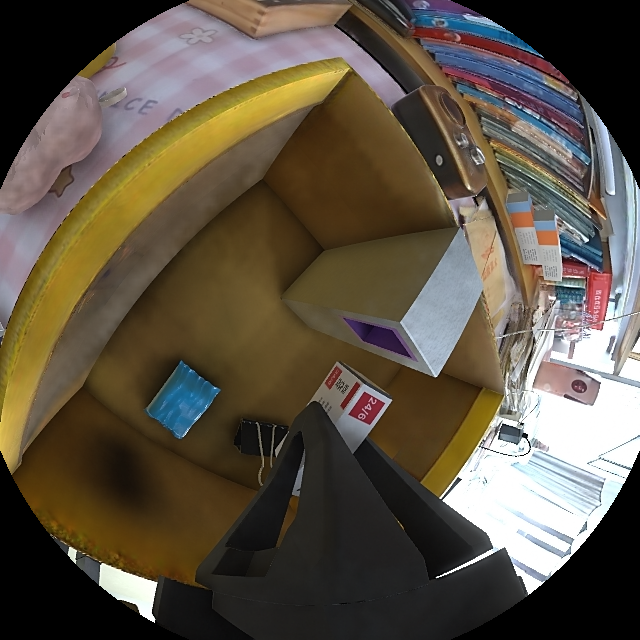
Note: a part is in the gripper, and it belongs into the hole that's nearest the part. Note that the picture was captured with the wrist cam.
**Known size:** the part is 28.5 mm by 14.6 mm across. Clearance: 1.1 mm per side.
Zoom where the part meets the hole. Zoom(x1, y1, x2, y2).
zoom(200, 290, 460, 550)
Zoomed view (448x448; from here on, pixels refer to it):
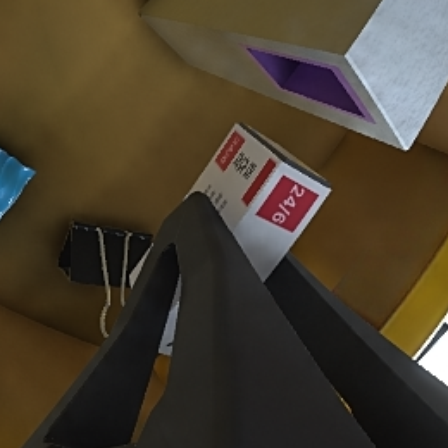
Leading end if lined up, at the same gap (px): (262, 132)

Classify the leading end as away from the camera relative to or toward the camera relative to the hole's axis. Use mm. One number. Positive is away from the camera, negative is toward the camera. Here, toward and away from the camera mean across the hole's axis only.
3.3

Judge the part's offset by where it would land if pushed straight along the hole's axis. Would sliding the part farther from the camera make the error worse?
Yes

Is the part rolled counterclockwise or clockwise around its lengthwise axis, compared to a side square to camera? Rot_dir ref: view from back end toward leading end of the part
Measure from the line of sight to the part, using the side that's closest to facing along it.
Clockwise

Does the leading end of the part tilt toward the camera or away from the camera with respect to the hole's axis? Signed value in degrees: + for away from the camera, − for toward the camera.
-10

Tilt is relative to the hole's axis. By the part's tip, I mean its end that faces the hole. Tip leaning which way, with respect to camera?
Toward the camera.
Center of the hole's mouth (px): (301, 80)

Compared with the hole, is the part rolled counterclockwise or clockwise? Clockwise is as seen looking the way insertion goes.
Counterclockwise
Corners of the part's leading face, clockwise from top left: (238, 119), (279, 145), (334, 185), (285, 156)
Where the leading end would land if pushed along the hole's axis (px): (320, 99)

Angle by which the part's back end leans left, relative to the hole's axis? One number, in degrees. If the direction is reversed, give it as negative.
-4

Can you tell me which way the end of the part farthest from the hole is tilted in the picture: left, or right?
Right
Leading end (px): (282, 150)
